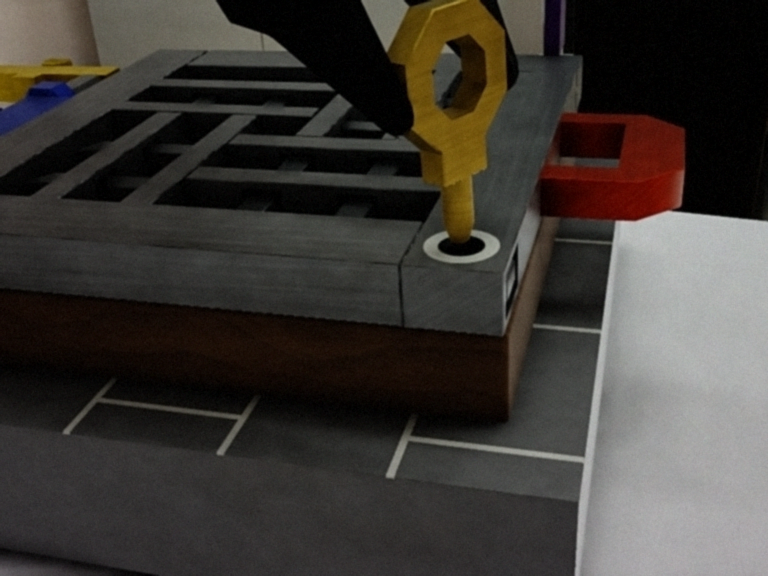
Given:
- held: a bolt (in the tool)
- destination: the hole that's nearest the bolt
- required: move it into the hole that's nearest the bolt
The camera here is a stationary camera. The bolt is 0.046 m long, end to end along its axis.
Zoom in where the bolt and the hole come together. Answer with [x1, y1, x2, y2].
[360, 80, 560, 280]
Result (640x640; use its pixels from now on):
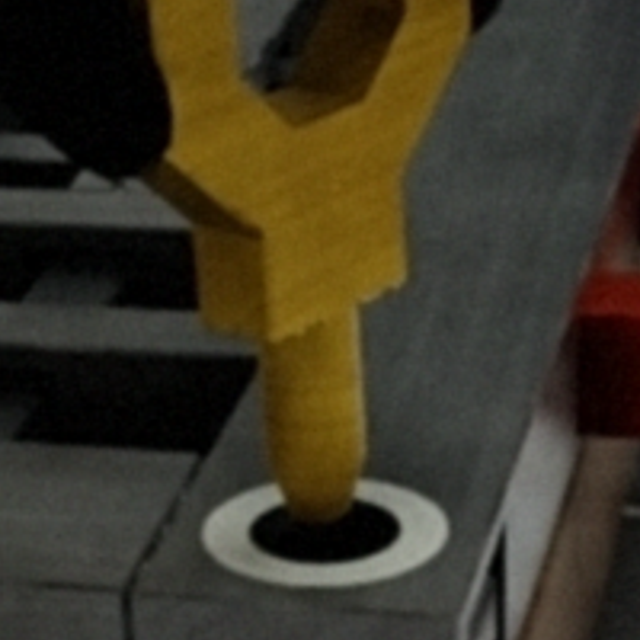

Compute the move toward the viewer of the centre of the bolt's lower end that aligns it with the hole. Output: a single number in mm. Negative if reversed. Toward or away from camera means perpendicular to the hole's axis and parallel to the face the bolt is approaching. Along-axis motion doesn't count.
-0.9

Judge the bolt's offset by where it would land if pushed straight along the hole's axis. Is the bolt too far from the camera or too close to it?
Too close to the camera, by 0.9 mm.

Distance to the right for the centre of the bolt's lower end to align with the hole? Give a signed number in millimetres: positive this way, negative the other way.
0.2

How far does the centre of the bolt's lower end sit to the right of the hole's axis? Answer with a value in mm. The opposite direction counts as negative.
-0.2

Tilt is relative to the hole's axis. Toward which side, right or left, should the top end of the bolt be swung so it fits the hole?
right

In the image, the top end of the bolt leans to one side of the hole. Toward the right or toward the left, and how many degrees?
Toward the left, 3°

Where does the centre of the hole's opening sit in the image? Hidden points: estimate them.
[324, 530]

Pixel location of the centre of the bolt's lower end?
[320, 513]

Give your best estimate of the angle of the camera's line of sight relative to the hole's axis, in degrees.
64

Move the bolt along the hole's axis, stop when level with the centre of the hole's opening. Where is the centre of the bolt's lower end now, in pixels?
[320, 536]

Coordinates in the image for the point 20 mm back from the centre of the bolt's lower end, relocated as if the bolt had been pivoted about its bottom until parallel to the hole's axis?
[313, 201]
